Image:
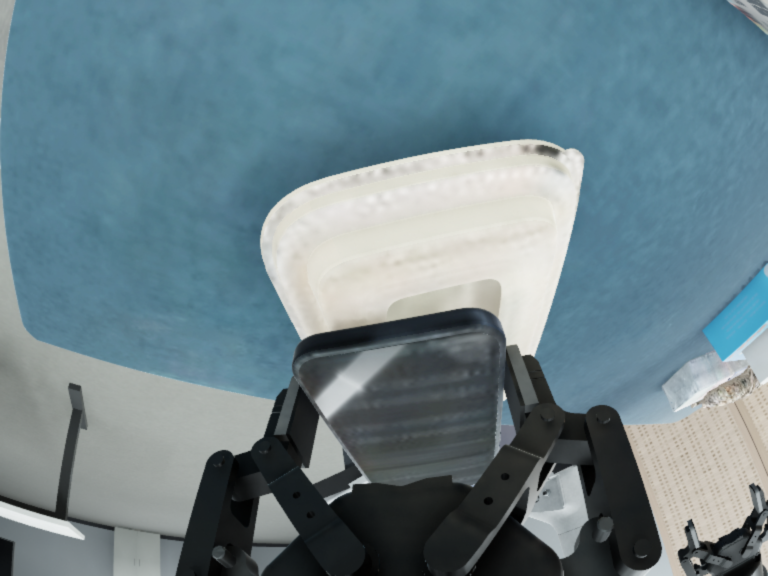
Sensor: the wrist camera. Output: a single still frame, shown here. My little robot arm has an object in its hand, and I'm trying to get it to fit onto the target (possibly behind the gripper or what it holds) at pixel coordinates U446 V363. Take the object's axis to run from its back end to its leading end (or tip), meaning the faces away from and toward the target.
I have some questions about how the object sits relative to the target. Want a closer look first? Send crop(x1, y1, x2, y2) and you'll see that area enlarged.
crop(180, 156, 600, 576)
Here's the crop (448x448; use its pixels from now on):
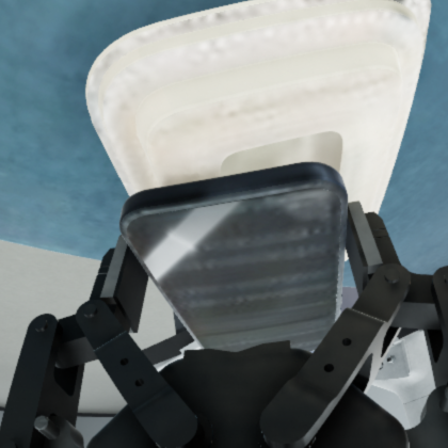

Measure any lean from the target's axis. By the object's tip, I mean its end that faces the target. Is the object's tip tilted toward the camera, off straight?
No.

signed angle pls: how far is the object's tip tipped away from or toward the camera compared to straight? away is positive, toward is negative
+8°

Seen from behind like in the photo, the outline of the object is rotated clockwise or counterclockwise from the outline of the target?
counterclockwise

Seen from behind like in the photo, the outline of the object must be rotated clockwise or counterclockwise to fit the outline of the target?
clockwise

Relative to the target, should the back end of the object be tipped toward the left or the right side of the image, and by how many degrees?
Toward the right side, 7 degrees

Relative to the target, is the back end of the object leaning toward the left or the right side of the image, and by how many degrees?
Toward the left side, 7 degrees

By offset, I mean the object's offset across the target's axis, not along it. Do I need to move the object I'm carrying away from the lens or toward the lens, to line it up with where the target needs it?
I need to move it toward the lens.

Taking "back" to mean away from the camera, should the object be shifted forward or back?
forward
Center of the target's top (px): x=284, y=221
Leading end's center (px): x=256, y=288
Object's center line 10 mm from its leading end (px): x=257, y=305
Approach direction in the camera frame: [-0.16, -0.73, 0.66]
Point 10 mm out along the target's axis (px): x=290, y=239
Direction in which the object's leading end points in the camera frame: [-0.02, -0.66, 0.75]
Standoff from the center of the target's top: 17 mm
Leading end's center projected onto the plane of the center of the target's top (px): x=249, y=258
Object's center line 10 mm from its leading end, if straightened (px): x=260, y=306
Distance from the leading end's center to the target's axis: 37 mm
